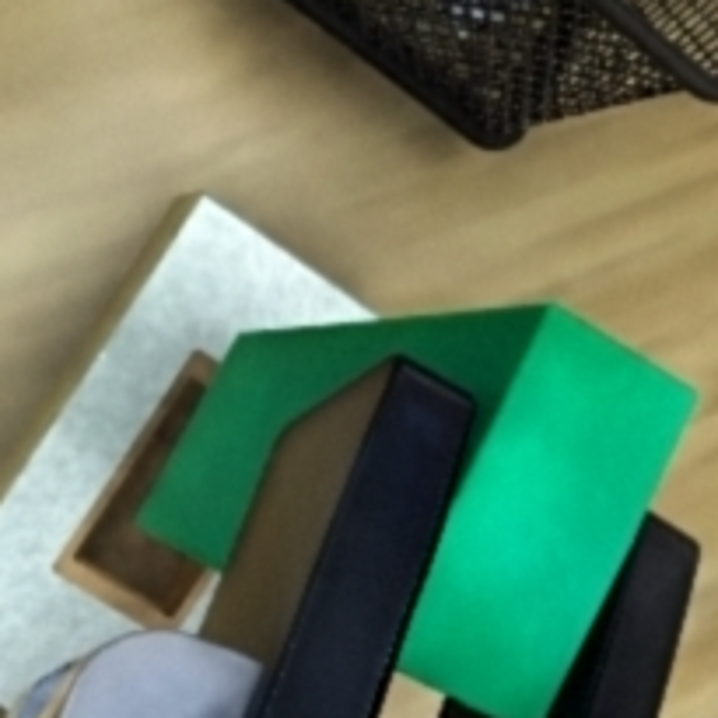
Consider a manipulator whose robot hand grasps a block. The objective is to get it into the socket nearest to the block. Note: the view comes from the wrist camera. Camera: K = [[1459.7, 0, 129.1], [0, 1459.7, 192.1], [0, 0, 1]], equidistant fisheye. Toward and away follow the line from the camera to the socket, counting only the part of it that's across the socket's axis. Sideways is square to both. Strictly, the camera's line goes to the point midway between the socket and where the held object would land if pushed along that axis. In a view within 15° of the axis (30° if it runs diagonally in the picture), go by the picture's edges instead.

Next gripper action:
Tilt the block's back end 3° toward the bottom of the picture and 3° away from the viewer, pivoting on its leading end. Turn it 4° clockwise, as seen from its back end. Shift the block 8 mm toward the bottom of the picture. Then slide it straight in.

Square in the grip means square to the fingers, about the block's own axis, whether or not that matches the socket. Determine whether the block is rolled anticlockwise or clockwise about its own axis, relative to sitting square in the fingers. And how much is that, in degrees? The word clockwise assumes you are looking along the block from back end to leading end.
1° anticlockwise
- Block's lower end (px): (234, 453)
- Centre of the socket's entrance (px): (183, 496)
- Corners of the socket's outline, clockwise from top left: (194, 370), (291, 435), (172, 620), (71, 558)
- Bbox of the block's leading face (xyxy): [132, 329, 332, 576]
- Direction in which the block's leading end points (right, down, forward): [-0.19, 0.12, 0.98]
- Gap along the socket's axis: 13 mm
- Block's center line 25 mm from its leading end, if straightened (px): (294, 479)
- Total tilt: 4°
